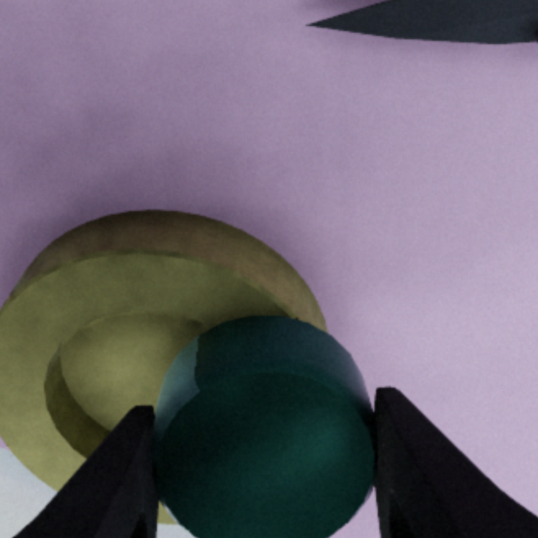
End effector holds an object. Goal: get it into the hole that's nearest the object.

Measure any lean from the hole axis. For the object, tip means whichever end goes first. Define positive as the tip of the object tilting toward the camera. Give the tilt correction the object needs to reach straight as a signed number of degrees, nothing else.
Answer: 10
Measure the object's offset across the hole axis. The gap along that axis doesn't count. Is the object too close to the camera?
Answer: Yes.
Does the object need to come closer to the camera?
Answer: No.
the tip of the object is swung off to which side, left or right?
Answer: left
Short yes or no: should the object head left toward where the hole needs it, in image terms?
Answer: Yes
